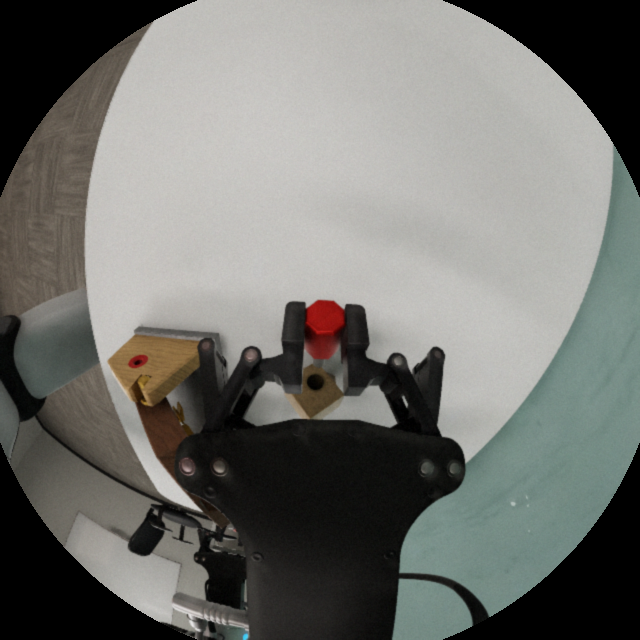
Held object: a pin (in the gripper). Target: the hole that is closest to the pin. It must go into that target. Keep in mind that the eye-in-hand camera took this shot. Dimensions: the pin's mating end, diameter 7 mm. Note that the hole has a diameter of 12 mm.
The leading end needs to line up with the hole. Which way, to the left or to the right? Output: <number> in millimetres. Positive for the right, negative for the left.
0
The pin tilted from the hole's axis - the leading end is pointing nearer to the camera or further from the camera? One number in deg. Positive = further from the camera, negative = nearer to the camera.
9
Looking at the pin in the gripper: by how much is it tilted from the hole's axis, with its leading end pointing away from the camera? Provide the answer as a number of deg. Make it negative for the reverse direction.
9
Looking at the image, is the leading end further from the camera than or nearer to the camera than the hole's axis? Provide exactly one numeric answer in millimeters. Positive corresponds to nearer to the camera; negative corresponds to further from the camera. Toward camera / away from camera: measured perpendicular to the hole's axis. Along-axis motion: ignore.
0
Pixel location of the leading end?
(318, 362)
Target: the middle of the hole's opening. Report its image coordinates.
(315, 381)
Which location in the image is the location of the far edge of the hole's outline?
(316, 374)
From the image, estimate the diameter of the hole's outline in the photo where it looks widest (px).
17
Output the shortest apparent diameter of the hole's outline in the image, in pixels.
16
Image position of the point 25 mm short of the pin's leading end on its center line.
(320, 346)
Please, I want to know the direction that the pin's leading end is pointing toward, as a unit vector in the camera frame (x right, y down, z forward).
[-0.06, 0.49, 0.87]
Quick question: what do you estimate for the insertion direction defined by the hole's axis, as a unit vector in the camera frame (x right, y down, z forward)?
[-0.08, 0.62, 0.78]
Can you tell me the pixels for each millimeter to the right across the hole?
1.5
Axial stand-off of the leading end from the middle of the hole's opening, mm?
28 mm
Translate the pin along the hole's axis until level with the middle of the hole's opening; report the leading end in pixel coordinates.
(315, 381)
